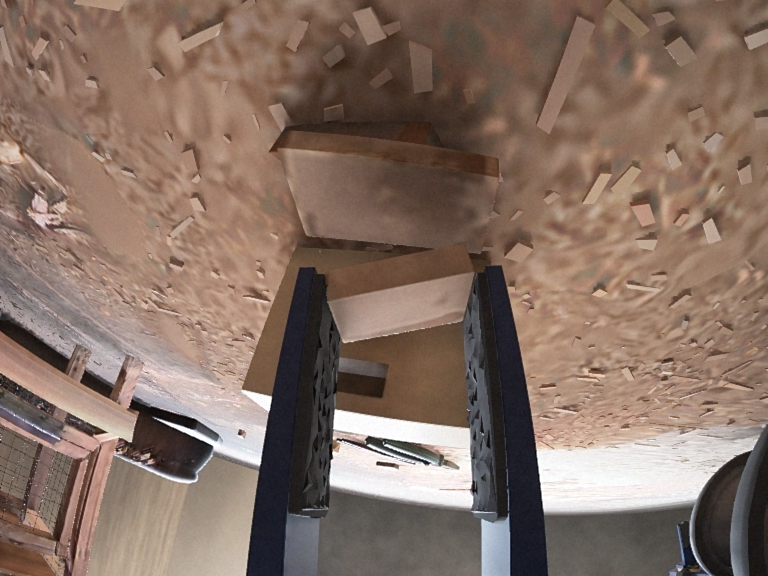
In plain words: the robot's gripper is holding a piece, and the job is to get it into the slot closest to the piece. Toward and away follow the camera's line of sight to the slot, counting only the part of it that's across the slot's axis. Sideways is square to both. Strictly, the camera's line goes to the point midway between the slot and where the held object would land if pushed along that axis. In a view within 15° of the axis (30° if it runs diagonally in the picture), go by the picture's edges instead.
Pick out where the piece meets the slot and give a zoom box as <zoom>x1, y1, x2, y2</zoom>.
<zoom>120, 80, 540, 500</zoom>
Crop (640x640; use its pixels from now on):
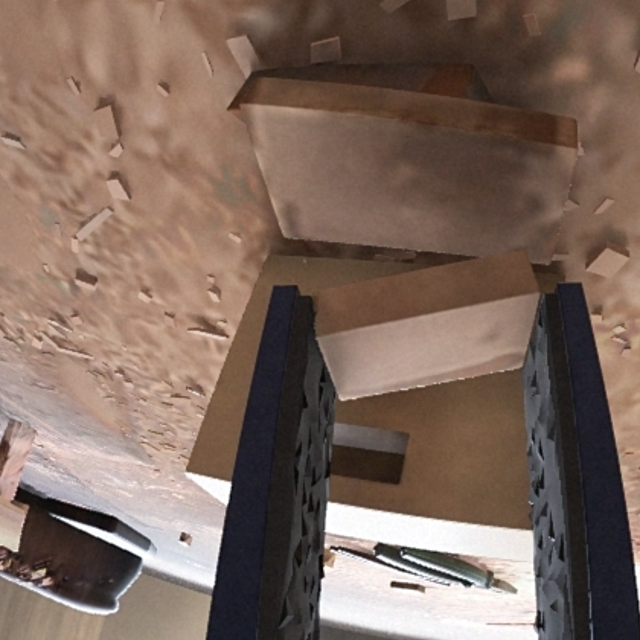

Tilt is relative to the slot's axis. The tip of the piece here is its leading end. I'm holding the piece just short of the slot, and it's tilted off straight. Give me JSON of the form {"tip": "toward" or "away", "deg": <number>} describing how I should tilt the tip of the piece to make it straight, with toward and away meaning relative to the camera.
{"tip": "toward", "deg": 3.1}

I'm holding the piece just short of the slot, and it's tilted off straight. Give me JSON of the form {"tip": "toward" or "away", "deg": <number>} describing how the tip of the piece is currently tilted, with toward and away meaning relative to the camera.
{"tip": "away", "deg": 3.1}

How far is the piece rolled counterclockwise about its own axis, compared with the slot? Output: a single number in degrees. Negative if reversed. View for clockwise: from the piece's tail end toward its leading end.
19.5

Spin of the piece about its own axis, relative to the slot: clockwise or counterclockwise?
Counterclockwise

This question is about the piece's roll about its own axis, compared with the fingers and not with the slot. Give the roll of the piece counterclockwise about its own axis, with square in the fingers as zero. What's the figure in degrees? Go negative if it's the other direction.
10.2

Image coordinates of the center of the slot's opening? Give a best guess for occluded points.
(321, 446)

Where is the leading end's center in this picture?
(428, 366)

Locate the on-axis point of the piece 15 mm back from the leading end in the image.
(420, 323)

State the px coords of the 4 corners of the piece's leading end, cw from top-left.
(337, 364), (512, 329), (523, 367), (342, 403)

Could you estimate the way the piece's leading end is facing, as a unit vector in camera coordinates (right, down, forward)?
[0.12, 0.52, 0.85]

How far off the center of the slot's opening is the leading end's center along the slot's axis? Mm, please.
25.9 mm

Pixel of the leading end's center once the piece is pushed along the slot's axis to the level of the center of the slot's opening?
(439, 424)

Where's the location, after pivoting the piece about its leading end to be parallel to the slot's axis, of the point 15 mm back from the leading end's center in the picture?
(420, 319)
